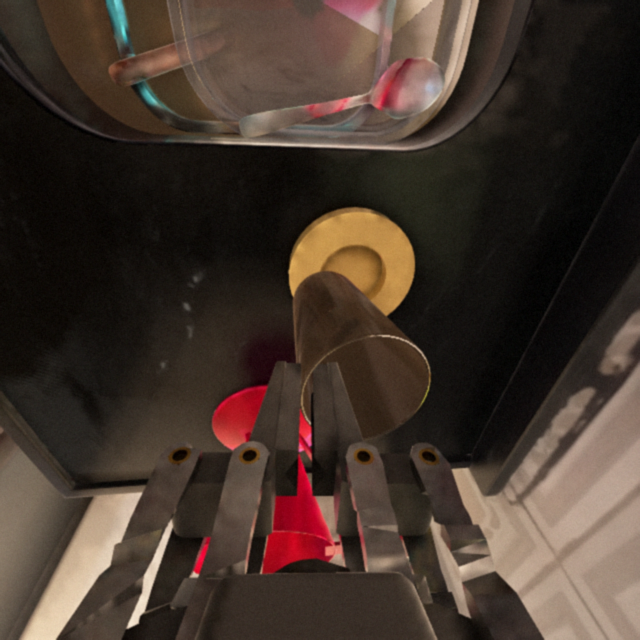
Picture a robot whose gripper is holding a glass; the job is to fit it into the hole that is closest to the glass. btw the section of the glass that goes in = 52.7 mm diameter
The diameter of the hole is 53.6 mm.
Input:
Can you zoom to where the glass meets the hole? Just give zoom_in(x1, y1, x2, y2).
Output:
zoom_in(200, 210, 450, 460)
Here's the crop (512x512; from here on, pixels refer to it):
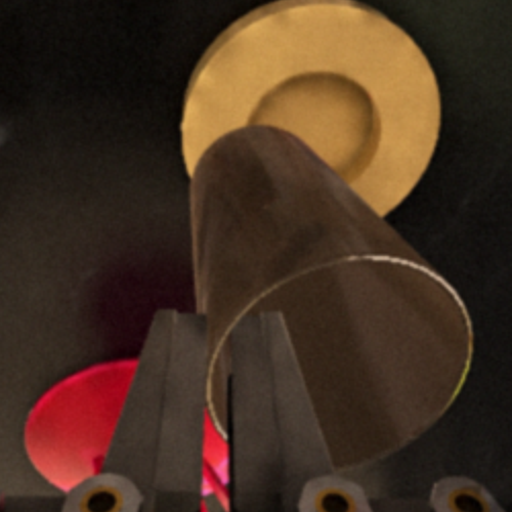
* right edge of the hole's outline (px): (380, 117)
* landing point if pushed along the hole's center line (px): (253, 180)
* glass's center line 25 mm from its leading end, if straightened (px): (262, 220)
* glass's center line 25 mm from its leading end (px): (267, 213)
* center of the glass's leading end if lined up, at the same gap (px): (315, 144)
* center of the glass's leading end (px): (254, 186)
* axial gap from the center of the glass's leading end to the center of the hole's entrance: 4.8 mm
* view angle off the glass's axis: 26°
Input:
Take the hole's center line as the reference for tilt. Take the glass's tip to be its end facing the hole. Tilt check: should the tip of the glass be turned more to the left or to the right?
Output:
right
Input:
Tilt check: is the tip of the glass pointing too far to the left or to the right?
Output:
left
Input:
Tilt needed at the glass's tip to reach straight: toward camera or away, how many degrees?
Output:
Toward, 5°
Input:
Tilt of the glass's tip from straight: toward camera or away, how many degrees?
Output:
Away, 5°
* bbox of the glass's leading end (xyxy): [190, 123, 316, 242]
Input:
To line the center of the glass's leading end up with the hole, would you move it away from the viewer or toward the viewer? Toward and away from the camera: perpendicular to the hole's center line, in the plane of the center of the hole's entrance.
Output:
toward
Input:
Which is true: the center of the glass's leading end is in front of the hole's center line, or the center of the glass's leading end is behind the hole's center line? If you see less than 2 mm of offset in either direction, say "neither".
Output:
behind
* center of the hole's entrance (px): (312, 138)
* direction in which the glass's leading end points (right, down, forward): [-0.17, -0.45, 0.88]
